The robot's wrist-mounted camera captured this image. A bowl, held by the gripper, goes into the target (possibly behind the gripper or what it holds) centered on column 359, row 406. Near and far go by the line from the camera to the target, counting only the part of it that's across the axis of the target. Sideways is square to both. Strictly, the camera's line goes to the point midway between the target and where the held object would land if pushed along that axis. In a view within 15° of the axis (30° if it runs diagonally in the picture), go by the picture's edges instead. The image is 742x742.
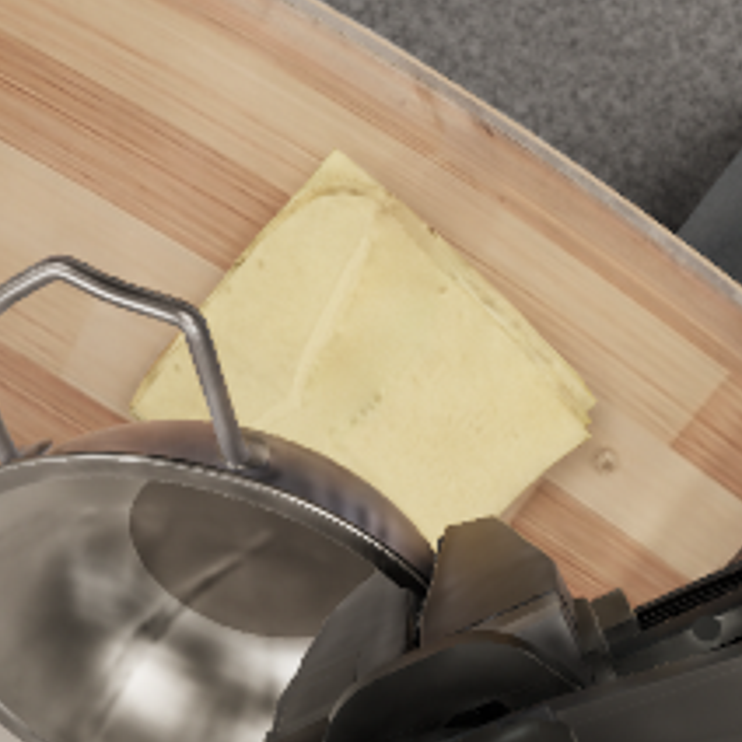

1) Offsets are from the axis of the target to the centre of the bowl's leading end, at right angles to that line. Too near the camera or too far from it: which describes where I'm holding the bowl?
Too near the camera.

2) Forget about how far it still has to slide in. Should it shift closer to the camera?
No

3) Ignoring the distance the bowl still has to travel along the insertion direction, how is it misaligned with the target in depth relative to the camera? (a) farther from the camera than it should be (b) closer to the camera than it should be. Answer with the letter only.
b

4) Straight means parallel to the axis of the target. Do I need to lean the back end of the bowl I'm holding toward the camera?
Yes.

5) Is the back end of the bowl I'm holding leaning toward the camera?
No.
